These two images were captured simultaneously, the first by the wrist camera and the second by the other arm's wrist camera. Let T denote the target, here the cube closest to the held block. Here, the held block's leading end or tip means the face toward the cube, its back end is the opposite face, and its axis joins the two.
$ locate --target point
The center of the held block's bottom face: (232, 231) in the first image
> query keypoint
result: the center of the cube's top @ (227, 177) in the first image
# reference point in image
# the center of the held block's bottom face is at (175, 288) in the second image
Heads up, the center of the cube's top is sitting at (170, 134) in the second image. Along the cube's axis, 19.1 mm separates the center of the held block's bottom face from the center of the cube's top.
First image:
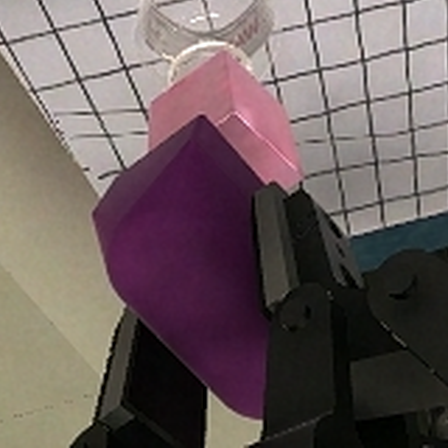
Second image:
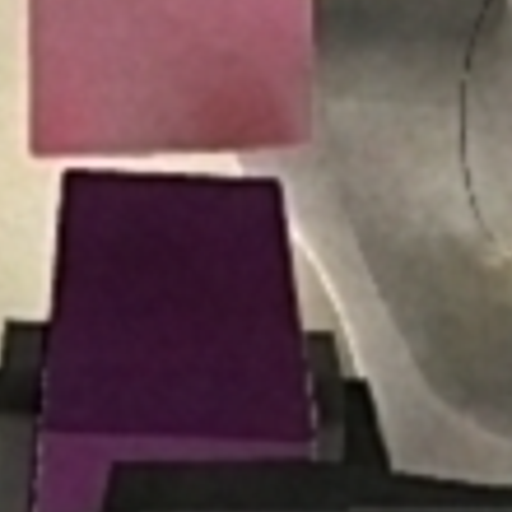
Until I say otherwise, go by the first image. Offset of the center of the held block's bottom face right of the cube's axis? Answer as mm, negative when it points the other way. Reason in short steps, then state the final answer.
Leading end at (232, 231), cube at (227, 177)
Gap along the axis ≈ 19.1 mm
Pushed straight on, it lands at (227, 178)
Its miss has a component of 0.4 px left
Scale that way ≈ 3.41 px/mm
Offset = 0.4 / 3.41 = 0.1 mm
=> -0.1
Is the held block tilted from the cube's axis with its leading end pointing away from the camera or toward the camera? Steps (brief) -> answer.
If it were straight, the held block would be seen about 51° from end-on
It's seen about 33° from end-on
Its back end leans 51 - 33 = 18° toward the camera, so its leading end points away from the camera
=> away
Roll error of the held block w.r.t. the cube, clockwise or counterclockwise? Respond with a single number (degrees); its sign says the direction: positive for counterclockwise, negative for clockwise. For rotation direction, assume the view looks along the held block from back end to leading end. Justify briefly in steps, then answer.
Across its leading end, its midline runs from (187, 262) to (279, 198)
Matched to the cube, that would run from (187, 263) to (278, 197)
So it's rolled about 1° clockwise
=> -1
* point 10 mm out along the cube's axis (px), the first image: (230, 203)
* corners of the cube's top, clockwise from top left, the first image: (142, 175), (234, 111), (308, 179), (222, 233)
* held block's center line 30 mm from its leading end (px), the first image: (226, 312)
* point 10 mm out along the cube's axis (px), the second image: (171, 215)
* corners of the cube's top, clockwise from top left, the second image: (39, 119), (296, 109), (315, 151), (24, 164)
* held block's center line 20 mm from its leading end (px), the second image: (162, 426)
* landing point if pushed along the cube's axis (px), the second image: (172, 135)
